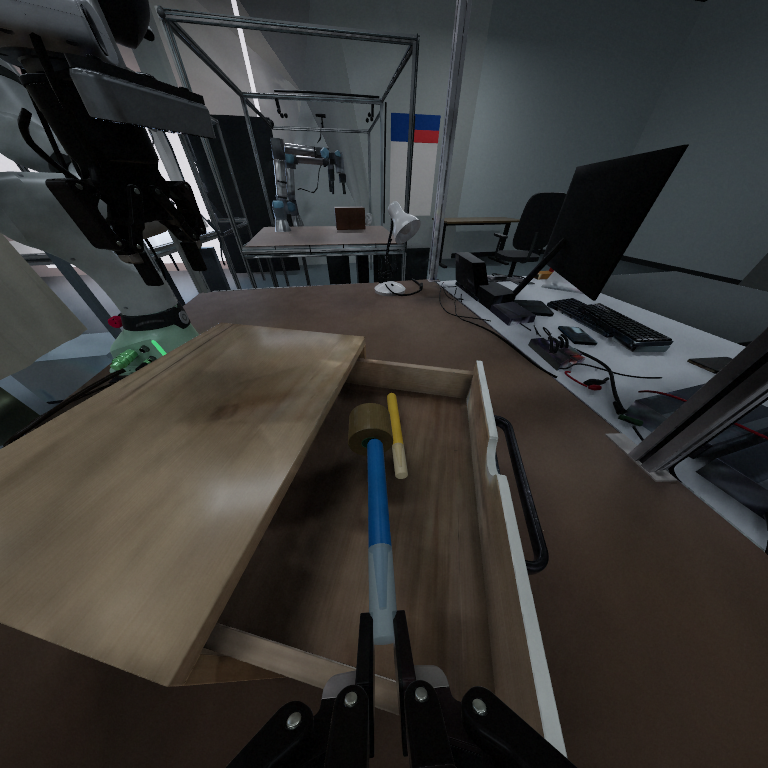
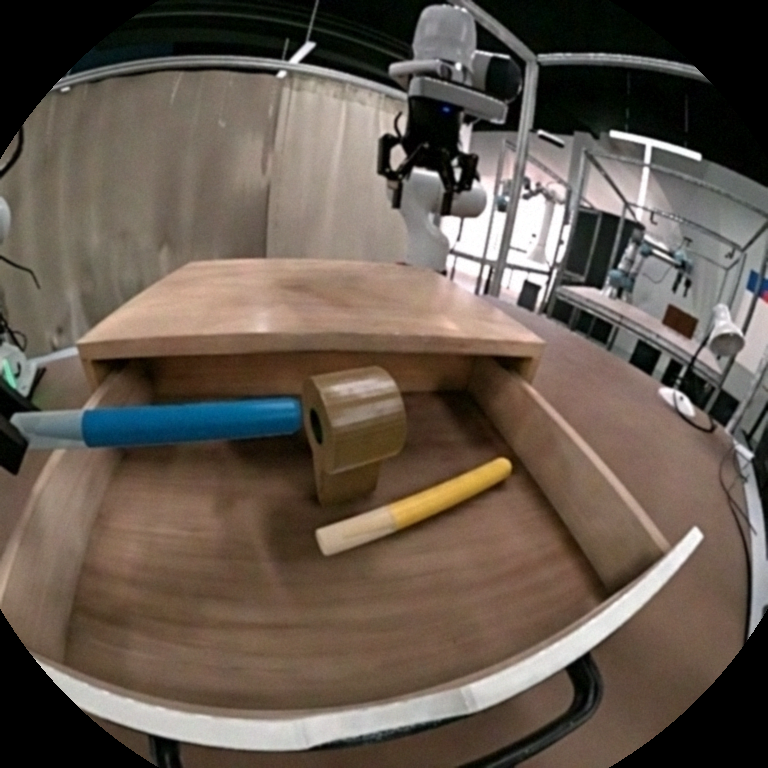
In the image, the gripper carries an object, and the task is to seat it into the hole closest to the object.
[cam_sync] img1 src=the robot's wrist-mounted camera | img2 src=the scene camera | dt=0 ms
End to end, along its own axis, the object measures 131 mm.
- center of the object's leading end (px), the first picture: (374, 443)
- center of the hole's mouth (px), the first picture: (370, 443)
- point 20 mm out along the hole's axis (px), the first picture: (371, 460)
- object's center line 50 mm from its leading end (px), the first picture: (376, 490)
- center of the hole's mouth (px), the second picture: (315, 426)
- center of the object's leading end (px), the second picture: (298, 414)
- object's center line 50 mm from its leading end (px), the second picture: (180, 423)
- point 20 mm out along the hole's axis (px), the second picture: (274, 435)
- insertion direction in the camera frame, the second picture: [0.86, -0.17, 0.48]
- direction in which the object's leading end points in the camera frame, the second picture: [0.84, -0.04, 0.54]
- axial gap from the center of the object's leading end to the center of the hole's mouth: 9.2 mm
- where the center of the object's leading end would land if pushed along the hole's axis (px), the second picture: (318, 410)
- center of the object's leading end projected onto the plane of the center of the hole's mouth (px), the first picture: (374, 435)
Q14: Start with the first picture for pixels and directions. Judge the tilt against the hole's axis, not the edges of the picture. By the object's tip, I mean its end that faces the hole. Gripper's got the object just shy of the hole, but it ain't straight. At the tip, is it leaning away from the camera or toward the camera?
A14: Away
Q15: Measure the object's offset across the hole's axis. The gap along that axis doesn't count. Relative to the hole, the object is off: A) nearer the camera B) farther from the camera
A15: A
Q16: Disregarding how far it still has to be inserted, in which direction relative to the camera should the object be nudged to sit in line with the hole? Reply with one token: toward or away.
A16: away
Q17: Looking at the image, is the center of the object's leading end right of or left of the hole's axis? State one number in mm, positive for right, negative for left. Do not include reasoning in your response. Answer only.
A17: +3.9
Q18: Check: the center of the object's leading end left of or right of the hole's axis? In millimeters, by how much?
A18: right, 3.9 mm
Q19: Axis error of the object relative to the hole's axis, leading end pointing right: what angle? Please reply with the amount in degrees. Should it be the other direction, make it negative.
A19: +1
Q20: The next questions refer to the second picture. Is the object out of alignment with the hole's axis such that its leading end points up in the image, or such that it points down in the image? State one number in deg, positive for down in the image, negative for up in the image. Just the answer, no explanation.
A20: +6
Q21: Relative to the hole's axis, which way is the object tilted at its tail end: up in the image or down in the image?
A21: up
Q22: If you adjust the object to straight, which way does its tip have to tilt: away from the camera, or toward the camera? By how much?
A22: Toward the camera, 5 degrees
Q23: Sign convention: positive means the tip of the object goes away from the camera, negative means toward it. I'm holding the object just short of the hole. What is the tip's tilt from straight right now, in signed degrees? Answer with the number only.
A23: 5
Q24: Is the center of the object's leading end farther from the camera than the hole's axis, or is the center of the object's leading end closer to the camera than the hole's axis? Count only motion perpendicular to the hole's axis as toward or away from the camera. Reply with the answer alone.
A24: closer
